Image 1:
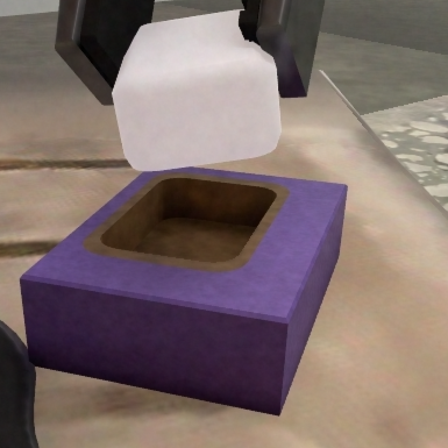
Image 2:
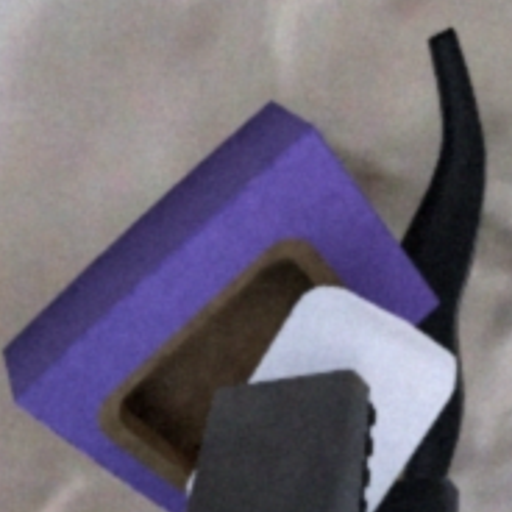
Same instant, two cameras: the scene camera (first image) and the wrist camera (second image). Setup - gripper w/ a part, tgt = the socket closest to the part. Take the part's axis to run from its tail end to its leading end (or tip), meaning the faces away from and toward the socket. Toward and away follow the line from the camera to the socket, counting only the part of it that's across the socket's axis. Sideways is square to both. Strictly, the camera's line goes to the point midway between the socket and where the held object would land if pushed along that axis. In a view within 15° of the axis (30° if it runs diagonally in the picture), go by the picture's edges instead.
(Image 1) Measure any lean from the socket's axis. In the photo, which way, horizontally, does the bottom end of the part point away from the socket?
Right
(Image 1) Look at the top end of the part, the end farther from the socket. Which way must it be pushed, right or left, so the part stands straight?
Right
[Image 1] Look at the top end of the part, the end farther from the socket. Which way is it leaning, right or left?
Left
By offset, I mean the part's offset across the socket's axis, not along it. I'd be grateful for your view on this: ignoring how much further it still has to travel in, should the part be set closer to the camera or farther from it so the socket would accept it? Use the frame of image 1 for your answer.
farther
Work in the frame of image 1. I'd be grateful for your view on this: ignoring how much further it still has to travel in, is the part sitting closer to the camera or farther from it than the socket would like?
closer
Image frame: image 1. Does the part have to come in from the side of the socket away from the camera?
No
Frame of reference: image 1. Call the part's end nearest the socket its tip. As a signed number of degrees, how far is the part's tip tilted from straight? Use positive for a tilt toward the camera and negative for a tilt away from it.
-4°
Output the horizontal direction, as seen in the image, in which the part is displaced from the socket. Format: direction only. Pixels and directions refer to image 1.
right
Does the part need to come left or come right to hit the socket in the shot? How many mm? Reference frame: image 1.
Left, 1.6 mm
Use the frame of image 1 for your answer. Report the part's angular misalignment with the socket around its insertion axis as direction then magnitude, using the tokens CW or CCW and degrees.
CCW 17
